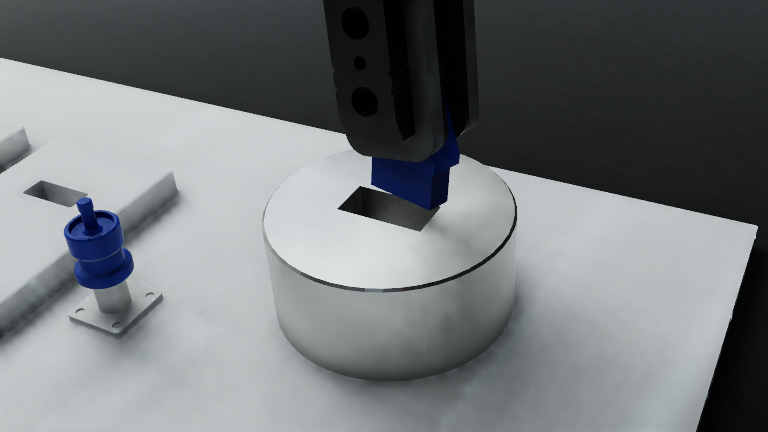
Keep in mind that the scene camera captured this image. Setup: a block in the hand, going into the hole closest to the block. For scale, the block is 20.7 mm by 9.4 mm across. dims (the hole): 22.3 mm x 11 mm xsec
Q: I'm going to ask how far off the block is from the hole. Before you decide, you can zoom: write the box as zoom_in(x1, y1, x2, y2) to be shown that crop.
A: zoom_in(260, 90, 540, 370)
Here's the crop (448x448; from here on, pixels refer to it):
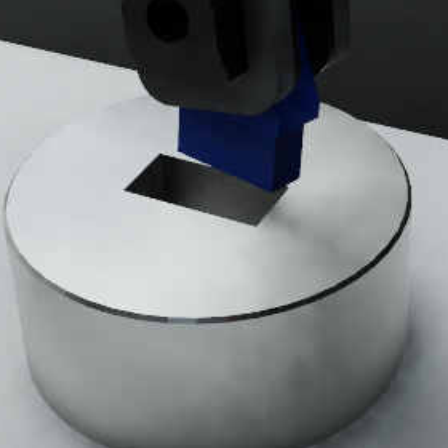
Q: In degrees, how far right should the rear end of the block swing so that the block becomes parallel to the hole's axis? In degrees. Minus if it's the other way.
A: -5
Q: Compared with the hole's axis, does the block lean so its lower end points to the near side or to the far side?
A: near side
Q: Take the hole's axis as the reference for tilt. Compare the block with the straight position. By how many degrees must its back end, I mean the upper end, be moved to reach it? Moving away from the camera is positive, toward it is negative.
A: -6°
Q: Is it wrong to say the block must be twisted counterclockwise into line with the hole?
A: No
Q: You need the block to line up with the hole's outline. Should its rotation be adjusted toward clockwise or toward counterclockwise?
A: It should be adjusted toward counterclockwise.
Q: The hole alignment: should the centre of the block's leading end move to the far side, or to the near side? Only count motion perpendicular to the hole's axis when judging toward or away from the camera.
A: far side
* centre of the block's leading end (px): (237, 164)
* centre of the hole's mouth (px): (206, 188)
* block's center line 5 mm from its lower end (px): (239, 133)
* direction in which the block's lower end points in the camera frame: [-0.04, 0.87, 0.48]
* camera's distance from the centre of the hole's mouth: 20.6 cm
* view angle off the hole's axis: 55°
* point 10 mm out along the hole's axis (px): (202, 131)
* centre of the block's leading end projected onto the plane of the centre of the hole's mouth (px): (239, 192)
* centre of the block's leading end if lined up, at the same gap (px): (204, 161)
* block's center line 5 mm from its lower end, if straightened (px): (236, 135)
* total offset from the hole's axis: 5 mm
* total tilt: 8°
